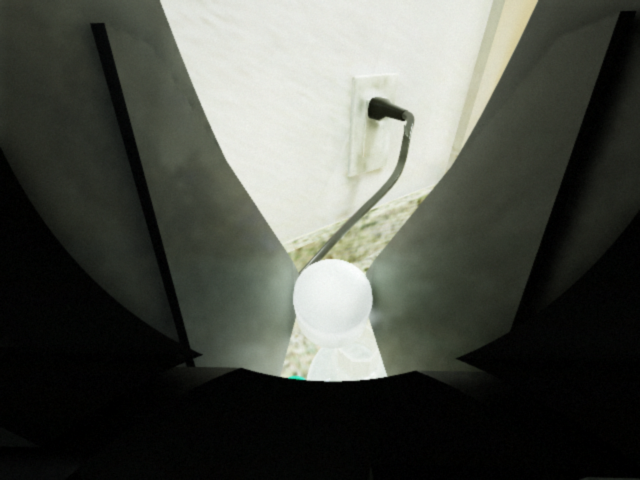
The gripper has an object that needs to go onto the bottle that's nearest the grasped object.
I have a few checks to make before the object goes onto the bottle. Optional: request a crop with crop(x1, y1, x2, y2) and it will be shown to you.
crop(230, 220, 440, 430)
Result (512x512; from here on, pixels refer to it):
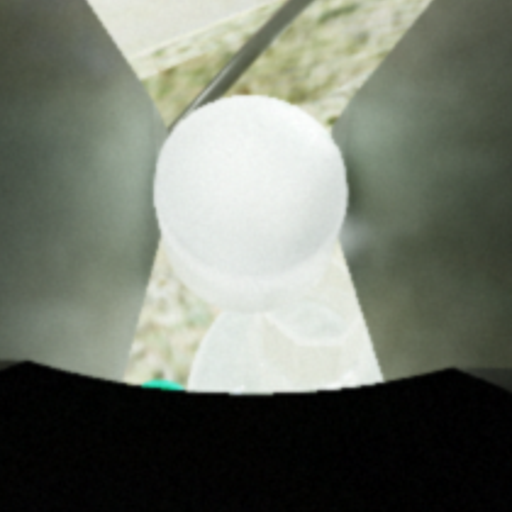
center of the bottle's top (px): x=313, y=295
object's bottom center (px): x=248, y=223
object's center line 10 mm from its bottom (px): x=249, y=199
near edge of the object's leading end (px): x=237, y=313
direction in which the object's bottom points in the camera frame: [0.02, 0.59, 0.81]
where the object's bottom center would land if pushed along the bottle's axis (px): x=246, y=341
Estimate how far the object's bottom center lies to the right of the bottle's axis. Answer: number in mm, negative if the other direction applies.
-13.1
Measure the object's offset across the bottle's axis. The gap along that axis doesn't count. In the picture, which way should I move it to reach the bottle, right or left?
right
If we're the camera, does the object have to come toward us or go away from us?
away from us
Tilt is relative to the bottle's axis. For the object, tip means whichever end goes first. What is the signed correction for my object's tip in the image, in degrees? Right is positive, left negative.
2°
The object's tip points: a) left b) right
a
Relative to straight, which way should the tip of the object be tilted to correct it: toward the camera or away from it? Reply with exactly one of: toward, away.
toward
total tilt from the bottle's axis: 18°
